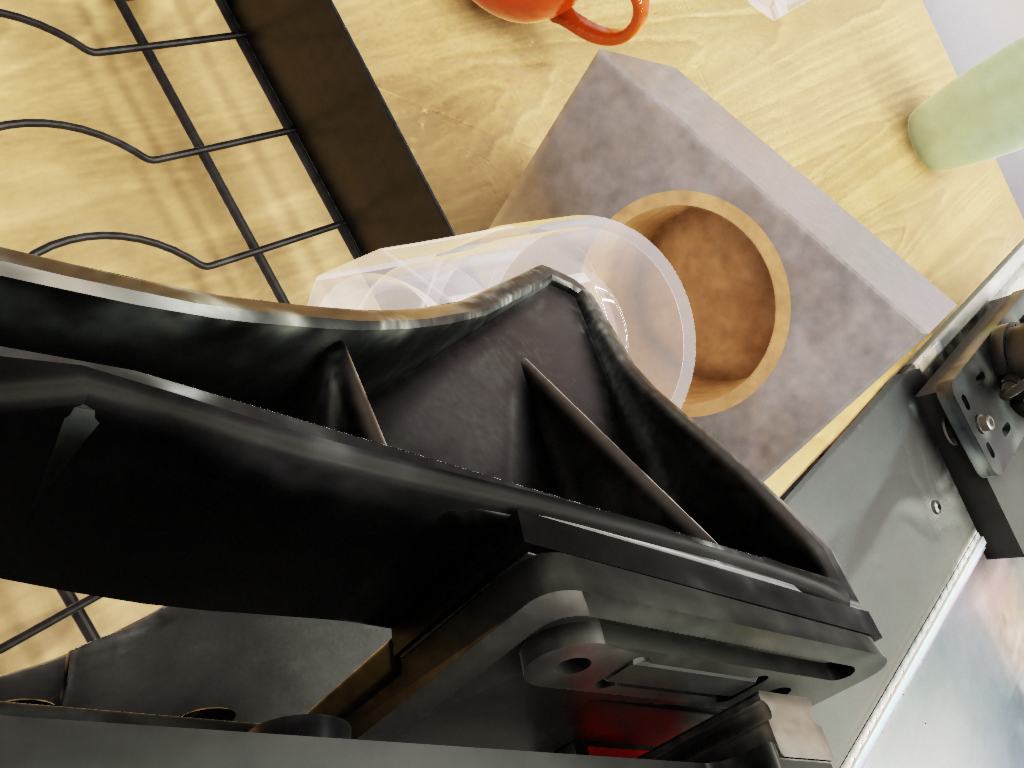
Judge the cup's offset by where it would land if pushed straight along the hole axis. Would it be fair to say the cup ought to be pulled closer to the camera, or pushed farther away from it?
pushed
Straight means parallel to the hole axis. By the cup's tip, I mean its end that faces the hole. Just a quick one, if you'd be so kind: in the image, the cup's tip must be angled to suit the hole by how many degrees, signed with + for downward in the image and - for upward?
-4°
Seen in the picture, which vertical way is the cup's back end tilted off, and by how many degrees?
Up, 4°
